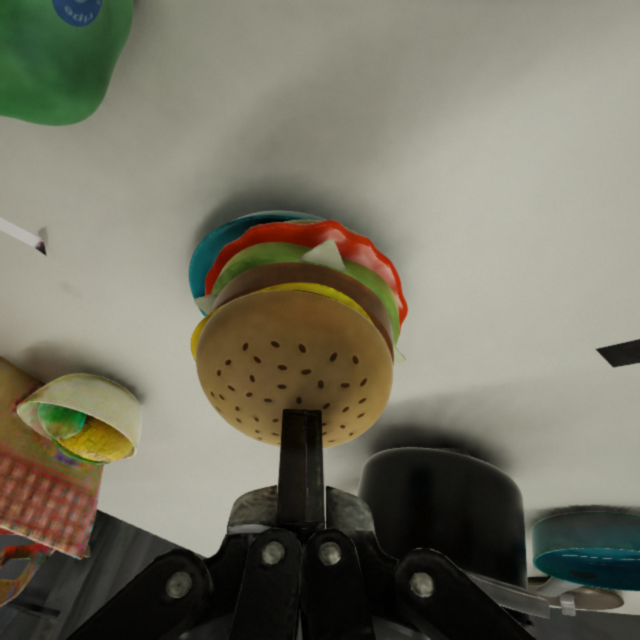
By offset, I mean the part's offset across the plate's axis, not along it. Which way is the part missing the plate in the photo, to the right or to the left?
It's missing it to the right.

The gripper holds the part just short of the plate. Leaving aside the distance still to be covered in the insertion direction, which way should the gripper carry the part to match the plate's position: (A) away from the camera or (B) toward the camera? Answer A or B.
A

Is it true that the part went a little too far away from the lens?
No

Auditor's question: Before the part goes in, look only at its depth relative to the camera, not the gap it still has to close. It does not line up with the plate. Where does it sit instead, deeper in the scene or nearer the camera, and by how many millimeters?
Nearer the camera, 20.1 mm

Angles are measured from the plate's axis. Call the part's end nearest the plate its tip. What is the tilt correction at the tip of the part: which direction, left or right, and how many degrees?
Right, 3°

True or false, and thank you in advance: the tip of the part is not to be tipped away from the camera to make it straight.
True

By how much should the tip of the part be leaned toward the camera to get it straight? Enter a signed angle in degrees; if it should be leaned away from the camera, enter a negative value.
9°

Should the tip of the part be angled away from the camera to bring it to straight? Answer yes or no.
no
